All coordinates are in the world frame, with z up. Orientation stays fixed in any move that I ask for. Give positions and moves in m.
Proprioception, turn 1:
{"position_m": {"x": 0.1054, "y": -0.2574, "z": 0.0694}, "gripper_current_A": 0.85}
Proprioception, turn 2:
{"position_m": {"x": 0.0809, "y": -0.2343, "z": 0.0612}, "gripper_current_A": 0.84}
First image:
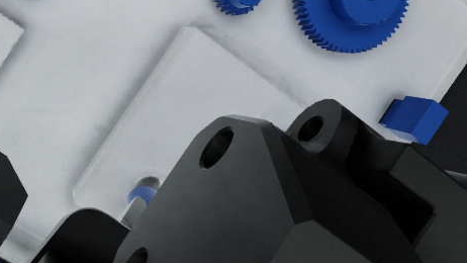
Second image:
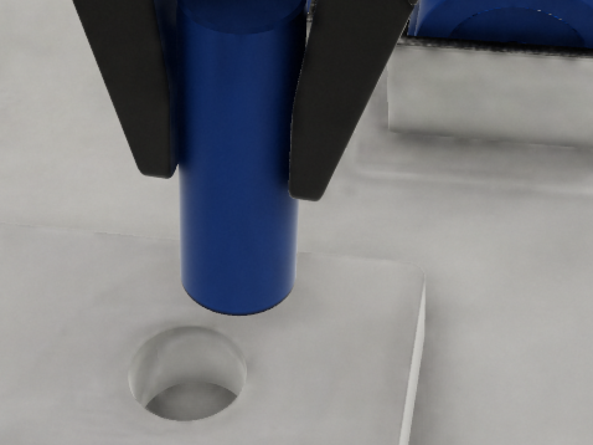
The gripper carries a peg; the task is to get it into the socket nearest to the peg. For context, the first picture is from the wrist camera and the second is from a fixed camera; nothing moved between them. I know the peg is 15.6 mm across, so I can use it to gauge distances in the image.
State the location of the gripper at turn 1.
{"x": 0.1054, "y": -0.2574, "z": 0.0694}
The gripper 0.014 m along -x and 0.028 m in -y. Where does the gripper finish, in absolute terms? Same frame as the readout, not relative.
{"x": 0.0669, "y": -0.2623, "z": 0.0612}
